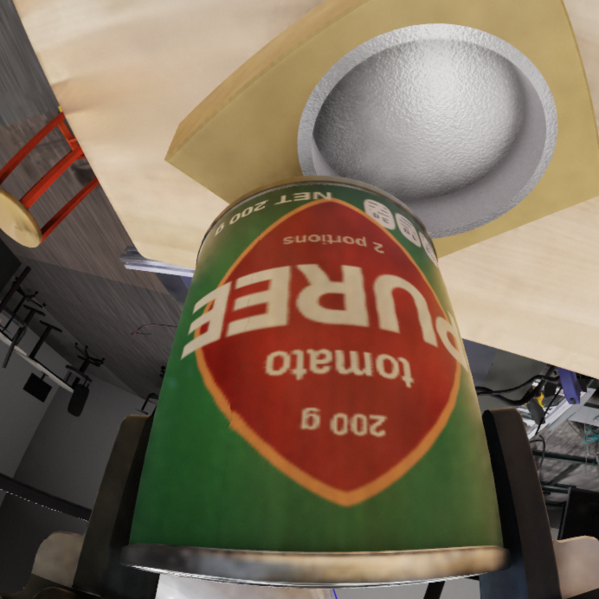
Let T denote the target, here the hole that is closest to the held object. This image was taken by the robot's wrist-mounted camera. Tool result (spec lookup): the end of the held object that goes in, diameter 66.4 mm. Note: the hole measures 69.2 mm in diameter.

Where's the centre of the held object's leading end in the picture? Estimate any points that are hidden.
[317, 282]
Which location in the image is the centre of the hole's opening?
[435, 152]
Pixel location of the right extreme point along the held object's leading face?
[436, 263]
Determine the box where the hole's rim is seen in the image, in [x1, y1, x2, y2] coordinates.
[311, 38, 546, 232]
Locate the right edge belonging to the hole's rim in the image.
[544, 145]
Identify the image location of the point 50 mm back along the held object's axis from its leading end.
[317, 459]
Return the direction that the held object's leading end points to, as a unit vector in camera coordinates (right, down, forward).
[0.04, -0.78, 0.63]
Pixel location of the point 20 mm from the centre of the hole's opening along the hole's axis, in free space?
[453, 200]
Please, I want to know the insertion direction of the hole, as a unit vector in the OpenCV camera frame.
[0.02, -0.89, 0.45]
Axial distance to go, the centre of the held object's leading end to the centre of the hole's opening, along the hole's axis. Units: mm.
28 mm
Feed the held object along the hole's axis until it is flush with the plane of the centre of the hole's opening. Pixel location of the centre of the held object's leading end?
[315, 210]
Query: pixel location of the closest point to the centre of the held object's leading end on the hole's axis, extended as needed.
[461, 224]
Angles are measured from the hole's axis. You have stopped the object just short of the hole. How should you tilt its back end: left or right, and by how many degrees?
Left, 2°
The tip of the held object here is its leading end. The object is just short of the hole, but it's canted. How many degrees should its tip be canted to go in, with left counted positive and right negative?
-2°
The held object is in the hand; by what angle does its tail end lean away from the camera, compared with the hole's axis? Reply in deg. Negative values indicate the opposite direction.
-12
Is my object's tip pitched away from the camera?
Yes.
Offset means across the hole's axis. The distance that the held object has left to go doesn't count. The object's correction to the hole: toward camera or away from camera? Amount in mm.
Toward camera, 16 mm.
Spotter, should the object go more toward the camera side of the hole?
Yes
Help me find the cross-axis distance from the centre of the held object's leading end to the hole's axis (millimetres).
42 mm
